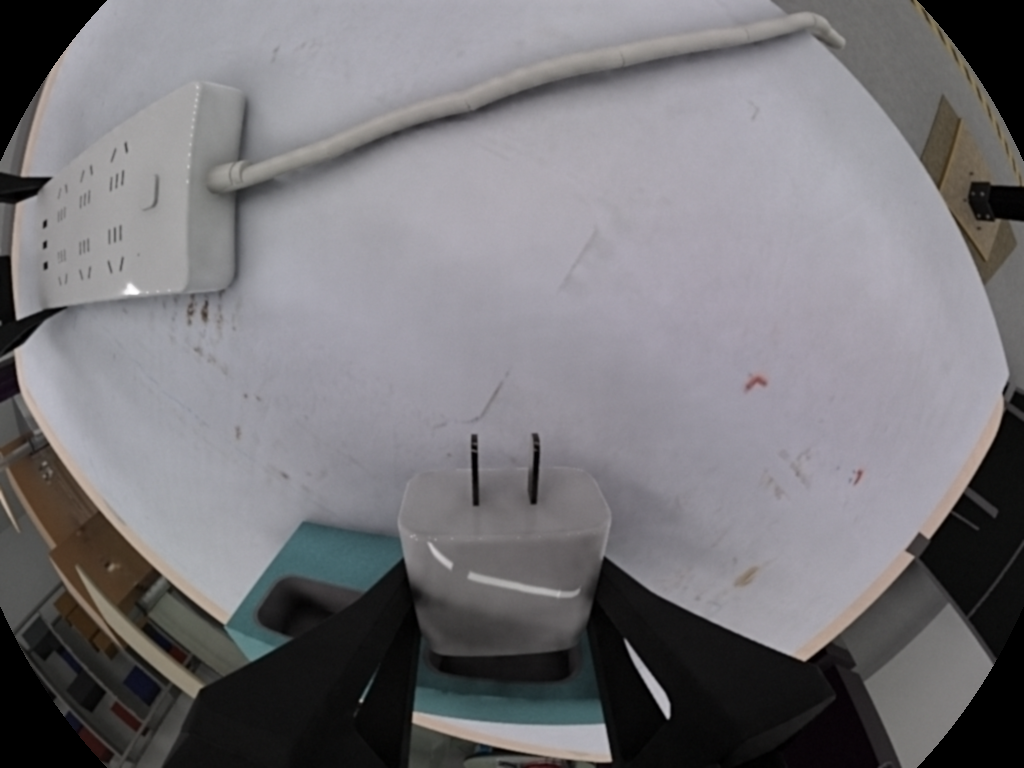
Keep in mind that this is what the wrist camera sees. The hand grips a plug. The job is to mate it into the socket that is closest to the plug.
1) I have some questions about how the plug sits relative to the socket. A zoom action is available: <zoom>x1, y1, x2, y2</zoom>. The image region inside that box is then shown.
<zoom>290, 308, 750, 768</zoom>
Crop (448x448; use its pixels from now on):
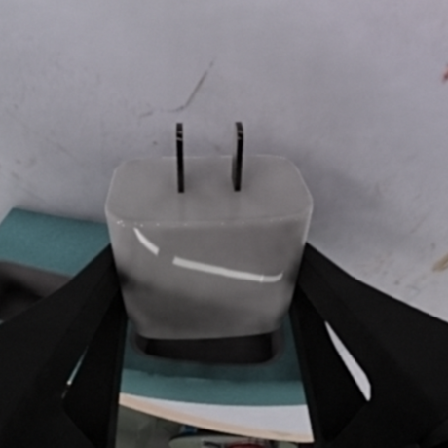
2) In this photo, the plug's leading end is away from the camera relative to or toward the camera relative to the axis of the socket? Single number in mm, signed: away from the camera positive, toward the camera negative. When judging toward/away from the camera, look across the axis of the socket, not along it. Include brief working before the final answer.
Leading end at (207, 305), socket at (208, 327)
Gap along the axis ≈ 18.1 mm
Pushed straight in, it lands at (207, 333)
Its miss has a component of 5.8 px toward the camera
Scale that way ≈ 2.28 px/mm
Offset = 5.8 / 2.28 = 2.5 mm
So: -2.5
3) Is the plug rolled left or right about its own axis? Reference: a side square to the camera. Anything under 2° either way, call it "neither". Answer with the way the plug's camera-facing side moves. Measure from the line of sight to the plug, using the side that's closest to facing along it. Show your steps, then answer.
Across its leading end, its midline runs from (132, 305) to (280, 299)
Square to the camera, that would run from (133, 301) to (281, 303)
So it's rolled about 4° right
So: right
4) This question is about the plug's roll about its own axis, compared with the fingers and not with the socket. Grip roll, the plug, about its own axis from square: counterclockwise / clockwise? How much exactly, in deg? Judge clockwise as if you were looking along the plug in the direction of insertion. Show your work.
Across its leading end, its midline runs from (132, 305) to (280, 299)
Square in the fingers, that would run from (132, 303) to (280, 301)
So it's rolled about 2° counterclockwise
So: counterclockwise, 2°
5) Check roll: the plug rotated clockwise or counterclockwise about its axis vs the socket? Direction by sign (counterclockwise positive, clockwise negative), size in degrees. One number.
9
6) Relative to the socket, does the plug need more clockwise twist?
Yes.
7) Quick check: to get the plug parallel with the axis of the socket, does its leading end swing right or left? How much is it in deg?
right, 1°
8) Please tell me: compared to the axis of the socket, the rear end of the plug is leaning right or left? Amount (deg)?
right, 1°
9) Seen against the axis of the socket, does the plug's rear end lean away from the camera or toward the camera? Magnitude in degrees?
away, 1°
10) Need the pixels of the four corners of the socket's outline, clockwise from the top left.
(147, 289), (276, 297), (279, 364), (130, 353)
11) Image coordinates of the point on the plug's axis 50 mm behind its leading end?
(208, 180)
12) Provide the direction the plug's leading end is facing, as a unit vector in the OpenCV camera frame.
[-0.02, 0.95, 0.32]
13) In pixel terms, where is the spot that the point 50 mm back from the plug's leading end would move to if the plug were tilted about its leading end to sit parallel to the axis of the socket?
(205, 181)
